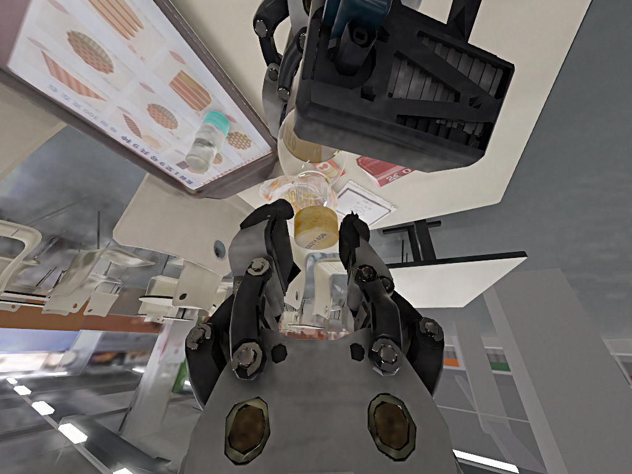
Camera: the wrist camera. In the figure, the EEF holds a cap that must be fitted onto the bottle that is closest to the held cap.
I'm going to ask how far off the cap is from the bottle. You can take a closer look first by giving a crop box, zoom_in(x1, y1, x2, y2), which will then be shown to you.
zoom_in(260, 180, 360, 280)
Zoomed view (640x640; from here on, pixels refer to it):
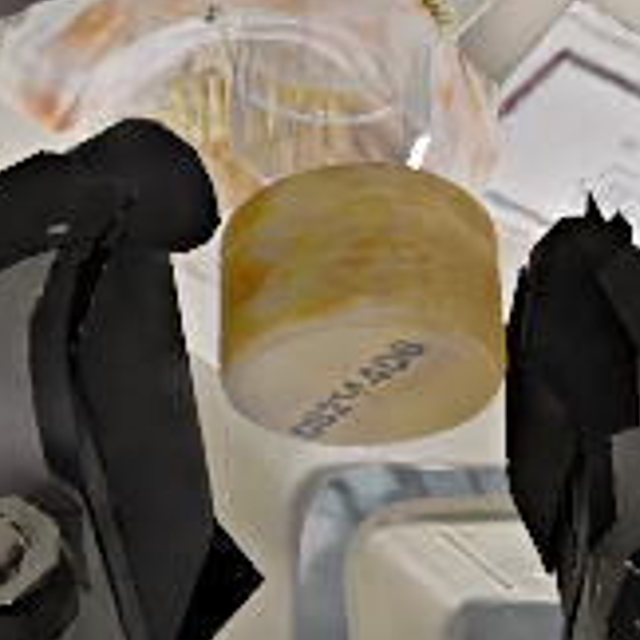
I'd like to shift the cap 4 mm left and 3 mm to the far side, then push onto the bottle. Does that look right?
Not yet. Swing the cap's rear end 3 degrees left, pivoting on its leading end. Then make that move, and guide it straight on.
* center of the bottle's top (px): (328, 143)
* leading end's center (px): (358, 247)
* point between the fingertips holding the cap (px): (360, 274)
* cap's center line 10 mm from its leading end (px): (361, 328)
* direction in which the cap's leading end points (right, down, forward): [-0.03, -0.87, 0.49]
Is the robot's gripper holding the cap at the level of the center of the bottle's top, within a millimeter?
no
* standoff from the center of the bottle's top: 16 mm
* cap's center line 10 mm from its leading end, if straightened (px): (355, 329)
